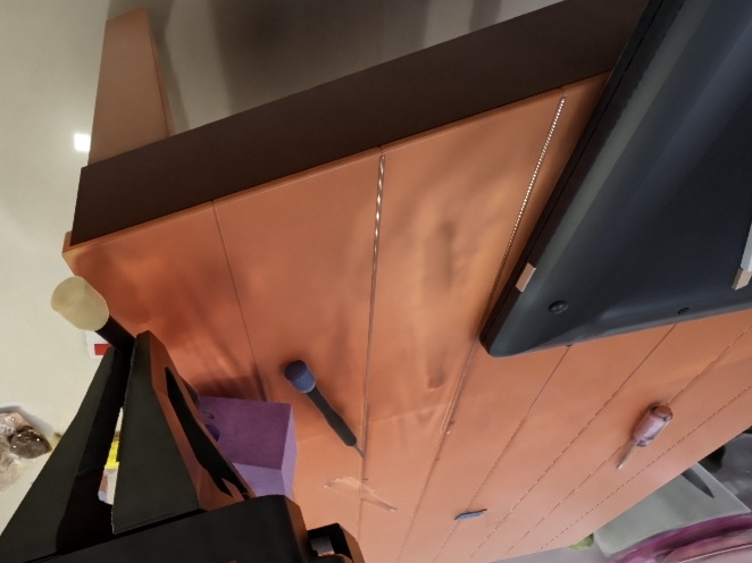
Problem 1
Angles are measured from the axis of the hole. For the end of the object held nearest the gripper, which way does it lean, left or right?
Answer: left
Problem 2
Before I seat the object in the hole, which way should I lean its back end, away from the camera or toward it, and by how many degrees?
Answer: Away from the camera, by 6 degrees.
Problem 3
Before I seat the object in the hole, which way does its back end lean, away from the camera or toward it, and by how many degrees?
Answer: Toward the camera, by 6 degrees.
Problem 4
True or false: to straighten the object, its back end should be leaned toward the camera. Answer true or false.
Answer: false
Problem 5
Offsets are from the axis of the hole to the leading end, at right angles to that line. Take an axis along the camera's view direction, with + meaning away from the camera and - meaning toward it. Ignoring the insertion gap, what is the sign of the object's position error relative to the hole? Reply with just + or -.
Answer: +
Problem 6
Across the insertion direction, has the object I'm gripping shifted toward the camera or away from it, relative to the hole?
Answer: It has shifted away from the camera.
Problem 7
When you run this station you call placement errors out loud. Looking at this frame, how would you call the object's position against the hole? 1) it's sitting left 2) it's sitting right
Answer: 2
